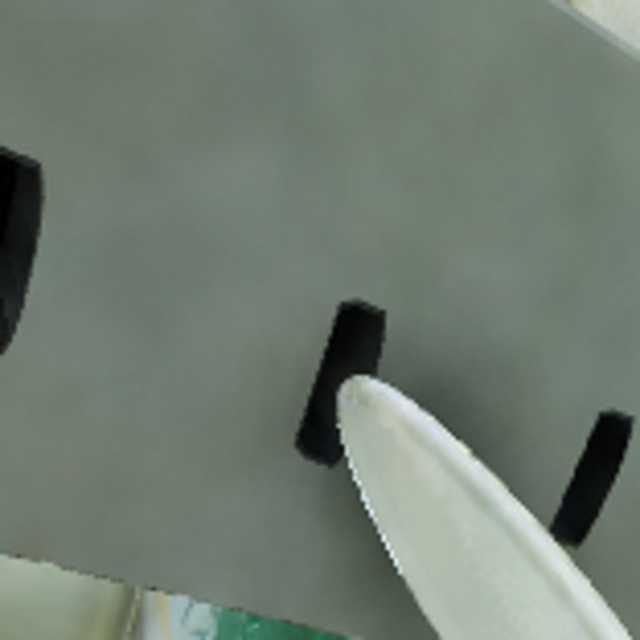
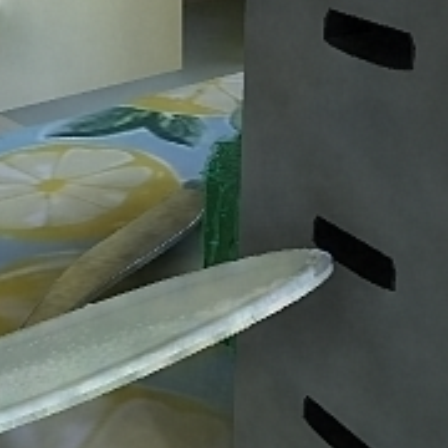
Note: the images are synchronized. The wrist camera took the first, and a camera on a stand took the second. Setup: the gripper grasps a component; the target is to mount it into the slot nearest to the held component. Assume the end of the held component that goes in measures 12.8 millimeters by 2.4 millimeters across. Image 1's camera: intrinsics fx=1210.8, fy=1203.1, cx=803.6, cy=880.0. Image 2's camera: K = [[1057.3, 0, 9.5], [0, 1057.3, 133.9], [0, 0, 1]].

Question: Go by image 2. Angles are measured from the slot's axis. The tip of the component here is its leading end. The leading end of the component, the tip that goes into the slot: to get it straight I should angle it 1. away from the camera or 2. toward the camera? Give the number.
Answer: 1

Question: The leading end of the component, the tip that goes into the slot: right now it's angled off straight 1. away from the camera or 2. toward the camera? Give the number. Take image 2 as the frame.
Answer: 2

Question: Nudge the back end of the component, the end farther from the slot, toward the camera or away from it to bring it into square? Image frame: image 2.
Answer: Toward the camera

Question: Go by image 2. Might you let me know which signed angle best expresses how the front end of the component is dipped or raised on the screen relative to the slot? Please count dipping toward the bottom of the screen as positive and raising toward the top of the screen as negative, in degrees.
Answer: -7°

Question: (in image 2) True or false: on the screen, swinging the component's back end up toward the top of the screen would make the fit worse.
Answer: False

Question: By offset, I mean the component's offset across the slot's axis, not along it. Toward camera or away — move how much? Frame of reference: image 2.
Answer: 1.5 mm away from the camera.

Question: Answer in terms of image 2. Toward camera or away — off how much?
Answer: 1.5 mm toward the camera.
